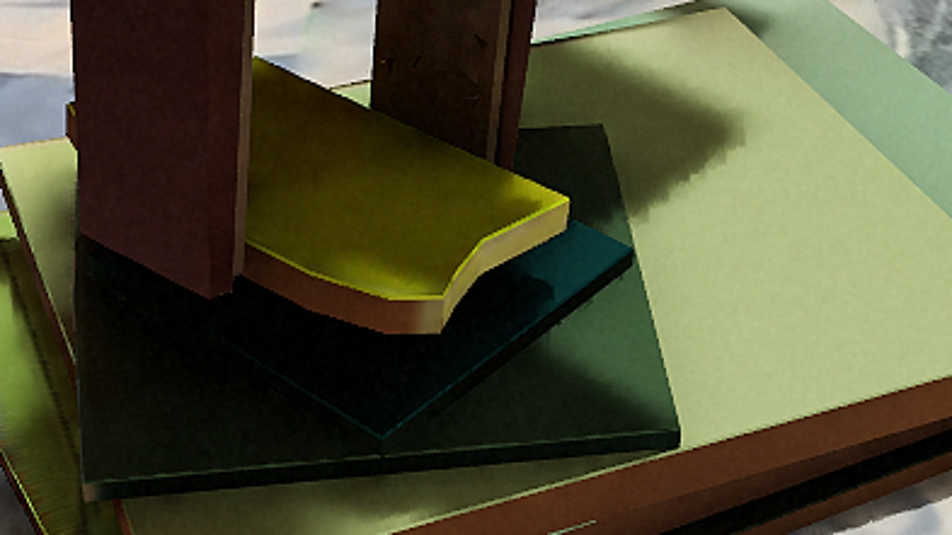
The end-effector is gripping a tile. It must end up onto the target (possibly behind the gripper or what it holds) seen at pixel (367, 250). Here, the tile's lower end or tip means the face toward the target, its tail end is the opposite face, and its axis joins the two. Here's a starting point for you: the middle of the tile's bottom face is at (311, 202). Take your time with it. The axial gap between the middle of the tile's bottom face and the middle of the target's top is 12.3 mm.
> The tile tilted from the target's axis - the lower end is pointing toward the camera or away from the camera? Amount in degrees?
toward, 12 degrees
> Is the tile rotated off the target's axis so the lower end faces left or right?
left
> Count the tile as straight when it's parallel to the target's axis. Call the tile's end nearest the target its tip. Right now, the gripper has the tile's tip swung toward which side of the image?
Left
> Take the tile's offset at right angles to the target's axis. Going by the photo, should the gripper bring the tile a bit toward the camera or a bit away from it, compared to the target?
A bit away from the camera, 4.4 mm.
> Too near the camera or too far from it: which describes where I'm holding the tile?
Too near the camera.
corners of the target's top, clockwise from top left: (83, 254), (355, 98), (635, 247), (381, 442)
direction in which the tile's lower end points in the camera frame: [-0.17, 0.90, 0.39]
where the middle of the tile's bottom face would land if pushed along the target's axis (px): (315, 273)
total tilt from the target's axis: 14 degrees
